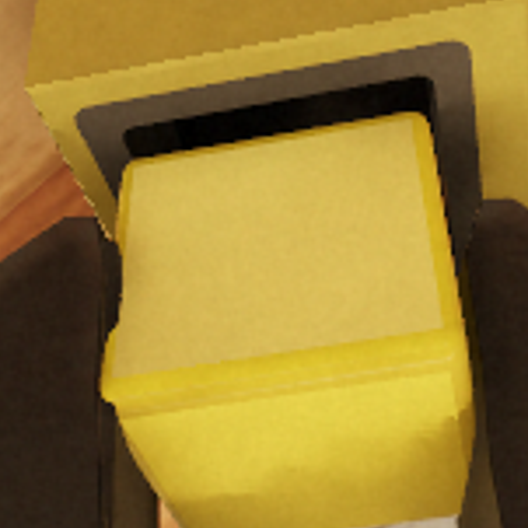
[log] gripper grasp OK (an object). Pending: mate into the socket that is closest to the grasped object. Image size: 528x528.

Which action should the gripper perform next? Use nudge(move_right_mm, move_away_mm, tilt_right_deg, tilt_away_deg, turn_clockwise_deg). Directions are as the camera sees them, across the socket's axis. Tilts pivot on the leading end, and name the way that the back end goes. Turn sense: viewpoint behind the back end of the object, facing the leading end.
nudge(0.5, -0.3, 1, 3, 0)
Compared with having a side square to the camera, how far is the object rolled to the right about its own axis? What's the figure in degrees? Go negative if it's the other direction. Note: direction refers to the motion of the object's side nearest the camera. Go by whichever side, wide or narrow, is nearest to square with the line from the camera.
-10
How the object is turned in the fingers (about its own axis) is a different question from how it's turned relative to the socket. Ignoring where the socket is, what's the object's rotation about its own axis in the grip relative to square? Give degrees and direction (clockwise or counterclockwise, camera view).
9° counterclockwise
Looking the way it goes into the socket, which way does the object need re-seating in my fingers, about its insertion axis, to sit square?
Clockwise
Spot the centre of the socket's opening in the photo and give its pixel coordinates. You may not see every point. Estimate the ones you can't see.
(303,201)
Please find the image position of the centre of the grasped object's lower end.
(300,226)
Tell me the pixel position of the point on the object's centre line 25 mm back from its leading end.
(309,427)
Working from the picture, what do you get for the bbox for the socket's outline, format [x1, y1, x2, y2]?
[118, 72, 455, 302]
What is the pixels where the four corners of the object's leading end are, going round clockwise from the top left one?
(120,153), (424,100), (451,287), (200,326)
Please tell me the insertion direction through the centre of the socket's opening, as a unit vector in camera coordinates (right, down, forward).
[-0.07, -0.81, 0.58]
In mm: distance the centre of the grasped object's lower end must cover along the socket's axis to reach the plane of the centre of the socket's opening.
3.1 mm
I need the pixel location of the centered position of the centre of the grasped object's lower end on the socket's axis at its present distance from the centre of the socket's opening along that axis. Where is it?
(304,223)
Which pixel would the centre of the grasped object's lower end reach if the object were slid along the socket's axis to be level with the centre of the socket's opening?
(298,203)
